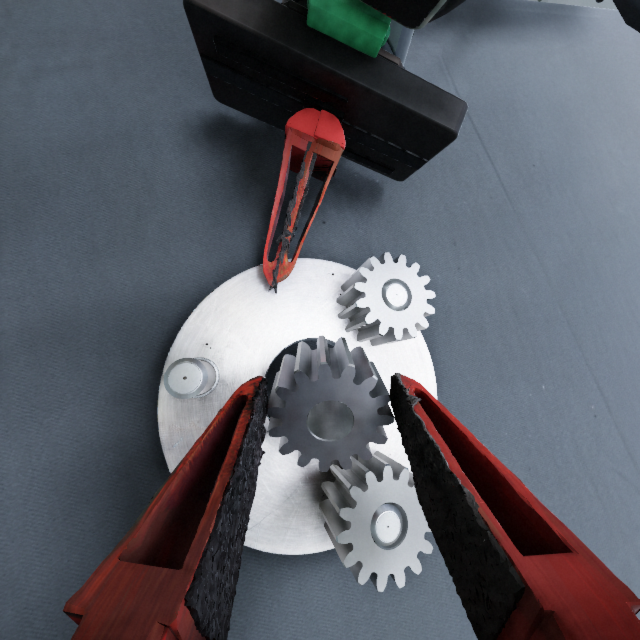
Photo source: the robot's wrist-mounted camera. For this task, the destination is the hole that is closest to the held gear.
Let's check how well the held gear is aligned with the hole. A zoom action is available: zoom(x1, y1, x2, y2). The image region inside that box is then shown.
zoom(200, 300, 420, 520)
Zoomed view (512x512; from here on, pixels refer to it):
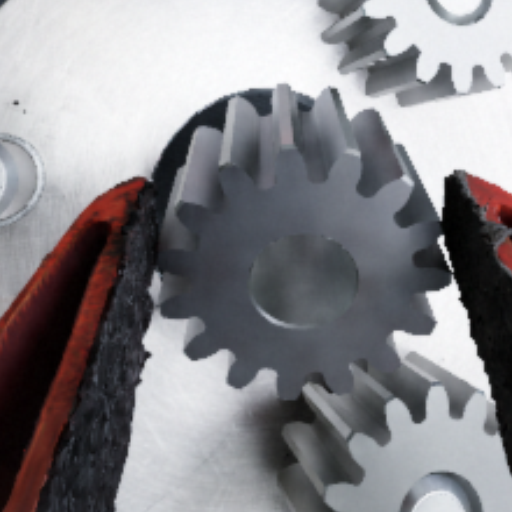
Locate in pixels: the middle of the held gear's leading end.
(294, 191)
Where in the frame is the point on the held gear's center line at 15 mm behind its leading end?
(299, 240)
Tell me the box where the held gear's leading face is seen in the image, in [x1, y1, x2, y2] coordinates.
[178, 81, 411, 290]
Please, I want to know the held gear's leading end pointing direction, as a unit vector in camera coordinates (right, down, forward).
[-0.03, -0.28, 0.96]
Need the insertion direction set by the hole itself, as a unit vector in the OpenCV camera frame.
[-0.25, 0.20, 0.95]
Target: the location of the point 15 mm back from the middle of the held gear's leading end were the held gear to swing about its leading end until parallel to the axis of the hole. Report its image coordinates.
(320, 194)
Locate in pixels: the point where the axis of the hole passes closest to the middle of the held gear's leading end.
(296, 215)
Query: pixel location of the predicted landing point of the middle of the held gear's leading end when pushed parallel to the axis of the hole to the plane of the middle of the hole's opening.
(268, 189)
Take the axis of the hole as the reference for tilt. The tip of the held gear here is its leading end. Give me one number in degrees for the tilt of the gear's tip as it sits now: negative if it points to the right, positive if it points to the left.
-12°
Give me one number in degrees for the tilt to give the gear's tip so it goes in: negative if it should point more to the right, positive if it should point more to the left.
+12°
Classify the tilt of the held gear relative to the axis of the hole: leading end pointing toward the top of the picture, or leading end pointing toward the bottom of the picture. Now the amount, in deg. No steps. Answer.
28° up
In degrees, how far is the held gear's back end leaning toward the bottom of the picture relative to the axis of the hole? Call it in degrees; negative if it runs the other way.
28
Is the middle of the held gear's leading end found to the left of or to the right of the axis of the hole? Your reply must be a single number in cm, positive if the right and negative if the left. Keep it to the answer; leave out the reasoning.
-0.04
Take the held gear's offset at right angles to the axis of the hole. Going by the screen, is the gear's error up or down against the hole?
The error is up on the screen.
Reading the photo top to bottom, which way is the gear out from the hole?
Toward the top
